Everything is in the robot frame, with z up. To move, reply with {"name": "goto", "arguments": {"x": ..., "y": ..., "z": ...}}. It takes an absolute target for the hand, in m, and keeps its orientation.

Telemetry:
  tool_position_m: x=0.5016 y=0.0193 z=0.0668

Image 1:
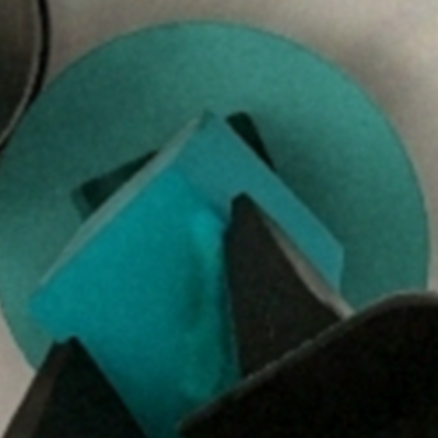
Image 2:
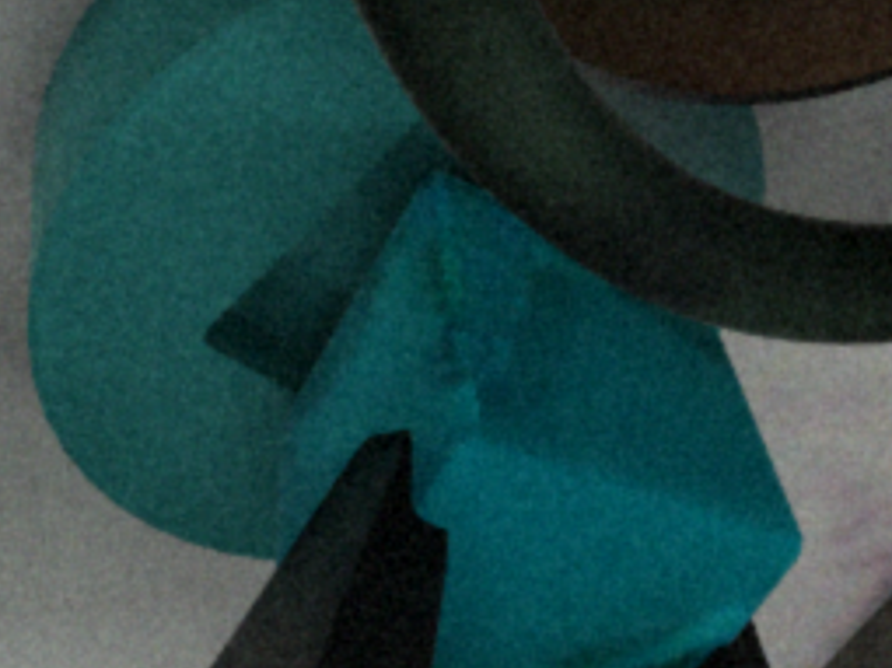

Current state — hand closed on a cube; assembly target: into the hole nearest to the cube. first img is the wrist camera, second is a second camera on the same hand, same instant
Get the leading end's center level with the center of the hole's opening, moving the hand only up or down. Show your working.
Now at x=0.5016 y=0.0193 z=0.0668
Move by x=0.0000 y=0.0000 z=-0.0090
x: 0.5016 + 0.0000 = 0.5016
y: 0.0193 + 0.0000 = 0.0193
z: 0.0668 - 0.0090 = 0.0578
So: {"name": "goto", "arguments": {"x": 0.5016, "y": 0.0193, "z": 0.0578}}
